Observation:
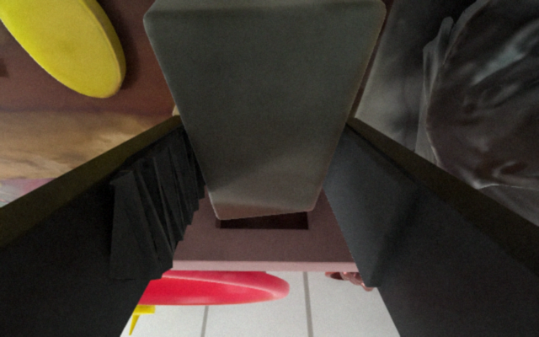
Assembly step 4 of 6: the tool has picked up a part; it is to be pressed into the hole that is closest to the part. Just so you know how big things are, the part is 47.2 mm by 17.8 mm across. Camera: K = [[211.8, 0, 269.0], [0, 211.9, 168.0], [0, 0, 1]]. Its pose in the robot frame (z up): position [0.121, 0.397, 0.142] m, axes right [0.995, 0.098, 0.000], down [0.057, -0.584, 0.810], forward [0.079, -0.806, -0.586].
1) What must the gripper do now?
Tilt the part's back end 3° towards the camera, pivoting on its leading end. Turn it 7° clockwise, as seen from its back end. Shift the part 0.31 cm towards the camera. Then slide it straight in.

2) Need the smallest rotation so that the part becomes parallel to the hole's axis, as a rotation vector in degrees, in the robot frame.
[3, 0, 0]

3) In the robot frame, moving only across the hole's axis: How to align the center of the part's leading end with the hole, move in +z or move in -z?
+z

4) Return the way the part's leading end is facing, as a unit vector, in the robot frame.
[0.08, -1.00, 0.05]

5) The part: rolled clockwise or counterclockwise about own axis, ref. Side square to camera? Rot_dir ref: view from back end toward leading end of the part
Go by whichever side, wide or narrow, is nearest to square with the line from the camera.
Counterclockwise

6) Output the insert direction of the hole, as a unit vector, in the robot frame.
[0.09, -1.00, 0.00]

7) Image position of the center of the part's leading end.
(264, 200)

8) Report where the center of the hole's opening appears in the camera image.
(264, 210)

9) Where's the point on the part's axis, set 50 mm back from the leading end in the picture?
(263, 122)

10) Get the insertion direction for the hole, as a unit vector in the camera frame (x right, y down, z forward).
[-0.01, 0.59, 0.81]

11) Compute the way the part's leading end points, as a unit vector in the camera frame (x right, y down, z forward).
[-0.02, 0.63, 0.78]

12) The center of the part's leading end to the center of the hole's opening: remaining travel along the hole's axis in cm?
0.49 cm

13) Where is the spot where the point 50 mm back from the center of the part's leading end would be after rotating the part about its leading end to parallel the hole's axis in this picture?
(262, 127)

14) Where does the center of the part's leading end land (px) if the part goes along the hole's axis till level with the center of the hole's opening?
(264, 205)
